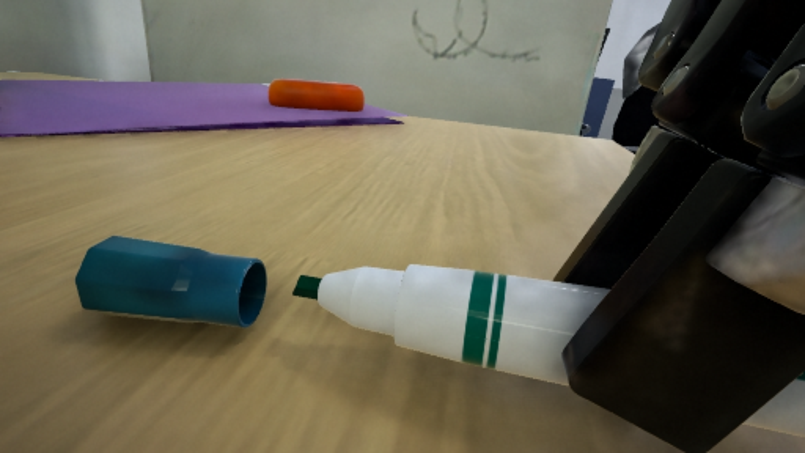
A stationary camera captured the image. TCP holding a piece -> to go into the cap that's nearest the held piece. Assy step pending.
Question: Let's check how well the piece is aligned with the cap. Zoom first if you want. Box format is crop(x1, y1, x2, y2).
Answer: crop(160, 160, 430, 430)
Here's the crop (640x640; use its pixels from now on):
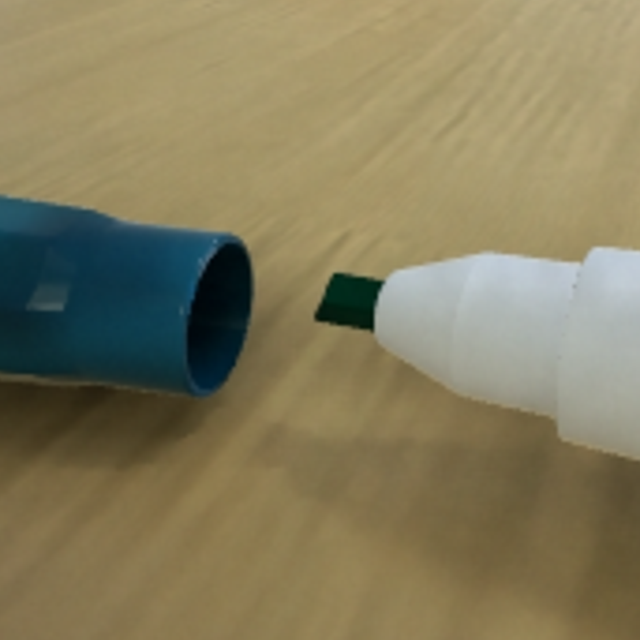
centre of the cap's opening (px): (220, 315)
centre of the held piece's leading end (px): (313, 298)
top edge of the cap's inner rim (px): (234, 242)
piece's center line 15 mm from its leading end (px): (474, 327)
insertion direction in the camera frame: [-0.99, -0.11, 0.07]
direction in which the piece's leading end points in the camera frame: [-0.97, -0.13, 0.23]
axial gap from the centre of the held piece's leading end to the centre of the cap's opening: 8.4 mm
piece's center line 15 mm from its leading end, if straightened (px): (481, 319)
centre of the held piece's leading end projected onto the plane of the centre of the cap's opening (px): (220, 287)
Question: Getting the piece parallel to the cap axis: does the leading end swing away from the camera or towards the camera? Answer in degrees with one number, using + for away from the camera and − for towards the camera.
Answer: -8.5
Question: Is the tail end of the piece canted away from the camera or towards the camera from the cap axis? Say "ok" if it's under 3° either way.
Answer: towards
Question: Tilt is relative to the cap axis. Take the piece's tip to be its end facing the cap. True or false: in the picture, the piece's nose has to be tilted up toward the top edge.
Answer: False
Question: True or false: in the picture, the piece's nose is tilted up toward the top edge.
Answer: True
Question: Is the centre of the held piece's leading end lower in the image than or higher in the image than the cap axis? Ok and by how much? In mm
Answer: 2.4 mm higher
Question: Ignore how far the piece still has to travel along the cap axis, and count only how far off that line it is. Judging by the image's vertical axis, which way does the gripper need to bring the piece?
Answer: Down
